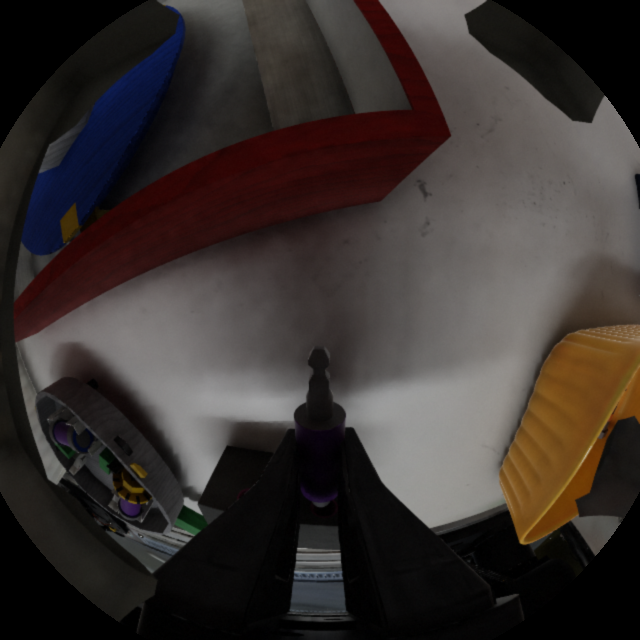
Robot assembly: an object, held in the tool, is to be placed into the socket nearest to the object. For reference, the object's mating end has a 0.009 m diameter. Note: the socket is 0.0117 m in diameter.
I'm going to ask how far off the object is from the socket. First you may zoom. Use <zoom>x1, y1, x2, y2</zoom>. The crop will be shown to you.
<zoom>270, 440, 370, 540</zoom>
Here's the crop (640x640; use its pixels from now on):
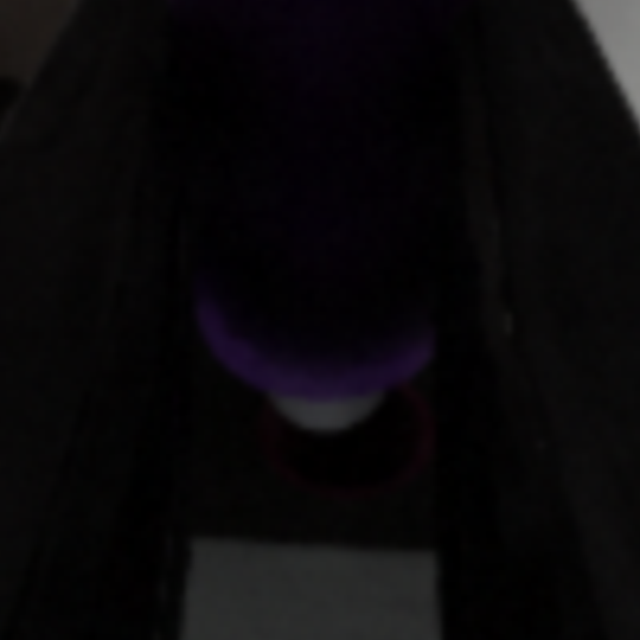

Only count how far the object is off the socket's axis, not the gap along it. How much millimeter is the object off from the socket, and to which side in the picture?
2 mm to the left

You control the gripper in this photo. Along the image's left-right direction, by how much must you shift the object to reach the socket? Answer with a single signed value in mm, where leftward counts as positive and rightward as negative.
-2 mm

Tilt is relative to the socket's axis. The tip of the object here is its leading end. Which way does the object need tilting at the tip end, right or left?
Left

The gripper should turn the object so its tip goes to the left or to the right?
So the tip goes to the left.
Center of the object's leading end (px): (326, 400)
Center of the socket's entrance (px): (346, 429)
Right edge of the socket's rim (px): (422, 435)
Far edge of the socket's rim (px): (353, 372)
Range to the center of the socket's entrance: 13.6 cm
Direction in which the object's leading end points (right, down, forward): [0.01, 0.96, 0.28]
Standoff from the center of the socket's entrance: 5 mm
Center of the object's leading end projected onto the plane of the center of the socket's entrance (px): (323, 429)
